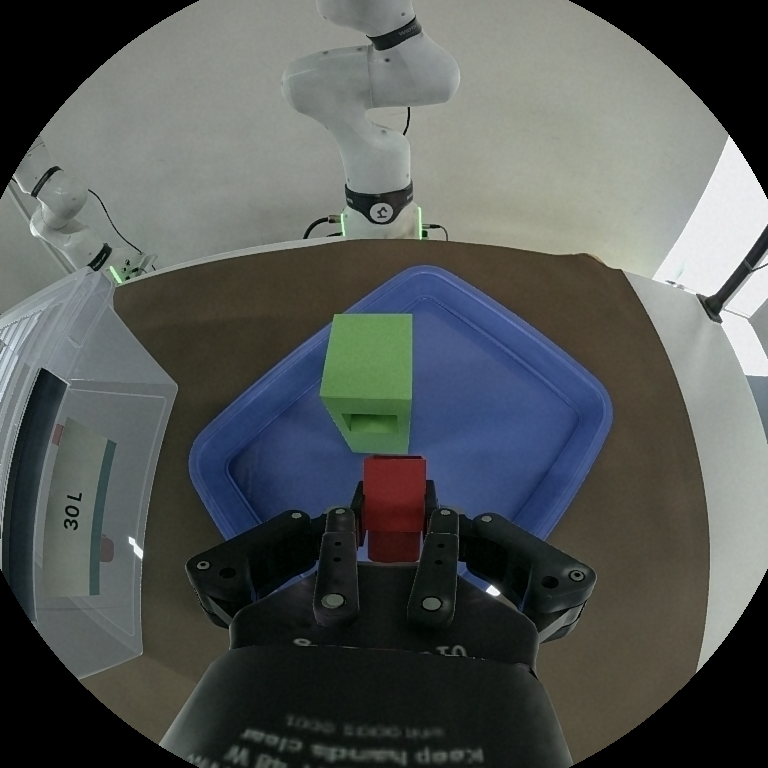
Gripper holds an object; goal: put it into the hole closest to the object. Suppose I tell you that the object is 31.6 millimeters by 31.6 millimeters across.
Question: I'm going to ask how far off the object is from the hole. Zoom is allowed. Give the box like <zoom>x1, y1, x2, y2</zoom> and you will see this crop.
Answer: <zoom>250, 390, 520, 660</zoom>
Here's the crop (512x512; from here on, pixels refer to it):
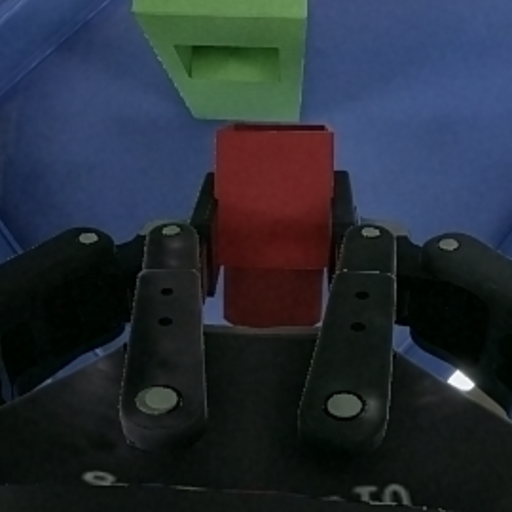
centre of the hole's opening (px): x=230, y=64
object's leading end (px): x=277, y=127
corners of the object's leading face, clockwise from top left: x=214, y=129, x=230, y=123, x=329, y=124, x=334, y=131
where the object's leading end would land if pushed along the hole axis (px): x=280, y=49
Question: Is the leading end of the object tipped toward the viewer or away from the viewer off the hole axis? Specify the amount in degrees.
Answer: toward, 17°
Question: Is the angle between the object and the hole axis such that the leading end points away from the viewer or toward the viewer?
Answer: toward
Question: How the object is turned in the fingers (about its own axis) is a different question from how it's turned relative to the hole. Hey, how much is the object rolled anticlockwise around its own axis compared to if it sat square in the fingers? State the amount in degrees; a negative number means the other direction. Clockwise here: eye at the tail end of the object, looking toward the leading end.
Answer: 2
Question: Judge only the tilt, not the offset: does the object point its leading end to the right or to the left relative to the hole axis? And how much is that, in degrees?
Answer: left, 2°
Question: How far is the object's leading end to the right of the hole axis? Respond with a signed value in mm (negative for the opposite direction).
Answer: 15.6
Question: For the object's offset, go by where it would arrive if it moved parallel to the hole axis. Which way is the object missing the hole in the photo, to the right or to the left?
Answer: It's missing it to the right.
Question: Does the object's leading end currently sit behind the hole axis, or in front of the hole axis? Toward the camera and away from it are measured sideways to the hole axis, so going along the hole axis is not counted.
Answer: in front
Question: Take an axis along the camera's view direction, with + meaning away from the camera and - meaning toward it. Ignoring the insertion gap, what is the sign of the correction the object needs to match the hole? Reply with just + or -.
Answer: +
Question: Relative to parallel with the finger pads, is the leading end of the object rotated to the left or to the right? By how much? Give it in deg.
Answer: right, 1°
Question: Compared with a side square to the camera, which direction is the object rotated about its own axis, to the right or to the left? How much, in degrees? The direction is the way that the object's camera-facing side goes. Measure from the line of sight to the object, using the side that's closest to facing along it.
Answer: left, 3°
